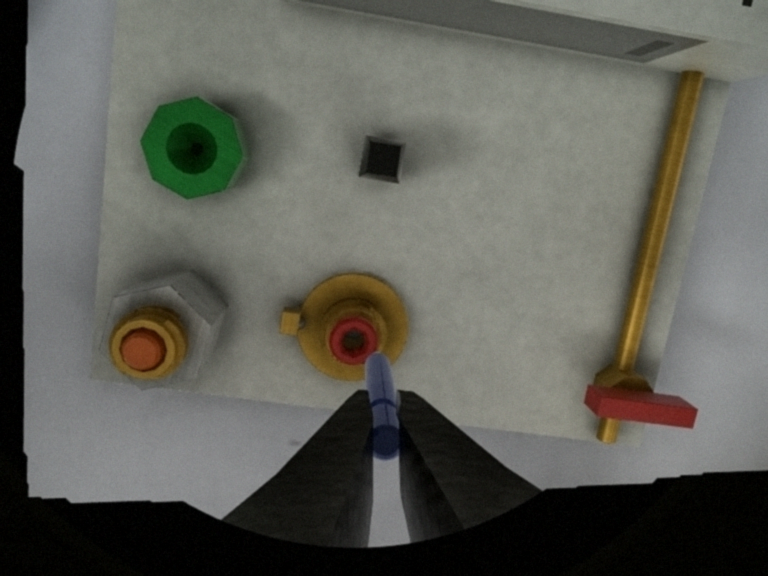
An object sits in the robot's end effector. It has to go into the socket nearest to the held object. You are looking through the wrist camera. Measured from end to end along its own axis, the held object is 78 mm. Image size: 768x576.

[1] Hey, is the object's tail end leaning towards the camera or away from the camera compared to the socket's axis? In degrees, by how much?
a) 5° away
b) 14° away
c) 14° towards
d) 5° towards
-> d

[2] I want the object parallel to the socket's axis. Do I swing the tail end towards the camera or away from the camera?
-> away

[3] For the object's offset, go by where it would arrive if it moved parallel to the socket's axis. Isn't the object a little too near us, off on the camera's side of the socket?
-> Yes

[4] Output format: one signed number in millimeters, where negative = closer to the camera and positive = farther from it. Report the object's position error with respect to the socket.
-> -2.0

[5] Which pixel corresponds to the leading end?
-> (376, 356)

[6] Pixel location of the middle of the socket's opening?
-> (353, 342)

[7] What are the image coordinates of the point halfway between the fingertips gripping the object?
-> (384, 420)

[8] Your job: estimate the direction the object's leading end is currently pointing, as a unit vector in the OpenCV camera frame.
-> [-0.04, -0.12, 0.99]

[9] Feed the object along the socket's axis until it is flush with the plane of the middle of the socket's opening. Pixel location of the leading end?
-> (373, 335)

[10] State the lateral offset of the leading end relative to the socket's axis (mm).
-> 7.6 mm
